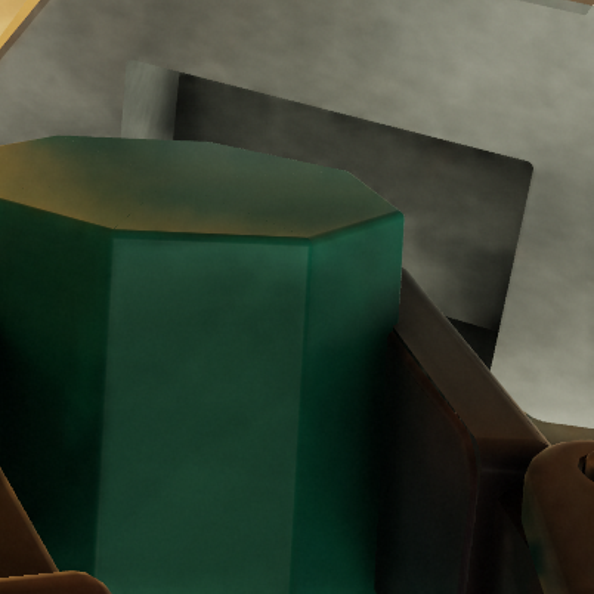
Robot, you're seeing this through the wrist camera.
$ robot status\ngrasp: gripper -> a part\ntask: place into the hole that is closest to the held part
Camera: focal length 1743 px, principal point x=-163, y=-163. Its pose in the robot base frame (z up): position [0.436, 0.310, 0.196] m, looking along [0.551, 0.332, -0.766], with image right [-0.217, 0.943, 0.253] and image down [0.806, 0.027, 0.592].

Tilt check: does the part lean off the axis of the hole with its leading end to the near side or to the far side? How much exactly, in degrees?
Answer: Far side, 18°
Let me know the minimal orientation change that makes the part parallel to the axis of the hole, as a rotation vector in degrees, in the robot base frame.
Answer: [-26, 11, 10]
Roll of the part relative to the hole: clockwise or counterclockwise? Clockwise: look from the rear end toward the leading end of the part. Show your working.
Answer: Across its leading end, its midline runs from x=257, y=542 to x=278, y=155
Matched to the hole, that would run from x=221, y=523 to x=317, y=168
So it's rolled about 13° counterclockwise
Answer: Counterclockwise
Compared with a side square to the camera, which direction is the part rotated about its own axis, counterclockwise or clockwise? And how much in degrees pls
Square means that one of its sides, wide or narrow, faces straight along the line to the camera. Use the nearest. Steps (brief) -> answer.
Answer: Across its leading end, its midline runs from x=257, y=542 to x=278, y=155
Square to the camera, that would run from x=350, y=549 to x=191, y=163
So it's rolled about 31° clockwise
Answer: Clockwise, 31°
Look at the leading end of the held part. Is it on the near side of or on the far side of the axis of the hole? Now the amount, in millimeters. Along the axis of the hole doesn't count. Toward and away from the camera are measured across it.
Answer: Far side, 0.2 mm
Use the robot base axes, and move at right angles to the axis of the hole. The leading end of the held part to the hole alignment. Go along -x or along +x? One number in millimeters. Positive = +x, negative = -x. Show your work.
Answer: Move right ≈ -0.1 mm, along [-0.09, 0.74, 0.67]
Move to the far side ≈ -0.2 mm, along [1.00, 0.07, 0.06]
x: -0.1 × -0.09 + -0.2 × 1.0 = -0.2 mm
Answer: -0.2
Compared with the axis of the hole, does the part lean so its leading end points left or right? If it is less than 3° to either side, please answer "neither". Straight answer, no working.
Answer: Right
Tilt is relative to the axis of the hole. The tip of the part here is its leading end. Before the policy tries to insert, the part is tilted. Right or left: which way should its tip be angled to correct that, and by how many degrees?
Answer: Left, 24 degrees
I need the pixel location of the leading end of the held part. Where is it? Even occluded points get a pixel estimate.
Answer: x=268, y=349
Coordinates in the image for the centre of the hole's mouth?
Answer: x=298, y=267
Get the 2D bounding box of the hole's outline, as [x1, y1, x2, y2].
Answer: [104, 58, 534, 472]
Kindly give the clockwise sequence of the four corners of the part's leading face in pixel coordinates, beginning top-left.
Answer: x=197, y=137, x=366, y=173, x=343, y=576, x=177, y=510
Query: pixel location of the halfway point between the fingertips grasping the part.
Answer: x=139, y=341
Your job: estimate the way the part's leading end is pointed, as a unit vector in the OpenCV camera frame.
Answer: [0.71, 0.01, 0.70]
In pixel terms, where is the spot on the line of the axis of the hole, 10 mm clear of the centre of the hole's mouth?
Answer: x=274, y=329
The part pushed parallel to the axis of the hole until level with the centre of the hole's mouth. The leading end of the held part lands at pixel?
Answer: x=299, y=268
